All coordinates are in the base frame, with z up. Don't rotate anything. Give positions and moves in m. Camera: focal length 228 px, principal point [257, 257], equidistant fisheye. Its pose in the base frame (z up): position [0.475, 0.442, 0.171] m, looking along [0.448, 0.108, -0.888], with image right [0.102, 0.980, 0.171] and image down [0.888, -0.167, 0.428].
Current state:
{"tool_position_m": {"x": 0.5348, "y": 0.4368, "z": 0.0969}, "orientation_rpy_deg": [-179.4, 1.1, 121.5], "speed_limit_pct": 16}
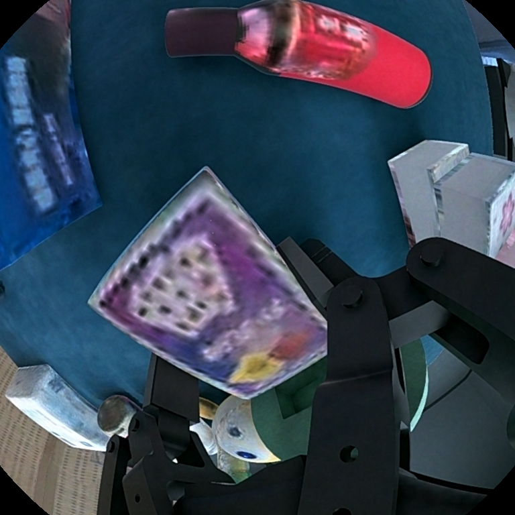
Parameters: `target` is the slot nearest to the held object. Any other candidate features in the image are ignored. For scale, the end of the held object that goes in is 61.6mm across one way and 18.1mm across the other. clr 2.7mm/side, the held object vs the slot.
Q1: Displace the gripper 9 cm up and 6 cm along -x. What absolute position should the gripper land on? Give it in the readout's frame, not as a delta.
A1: {"x": 0.4748, "y": 0.4368, "z": 0.1869}
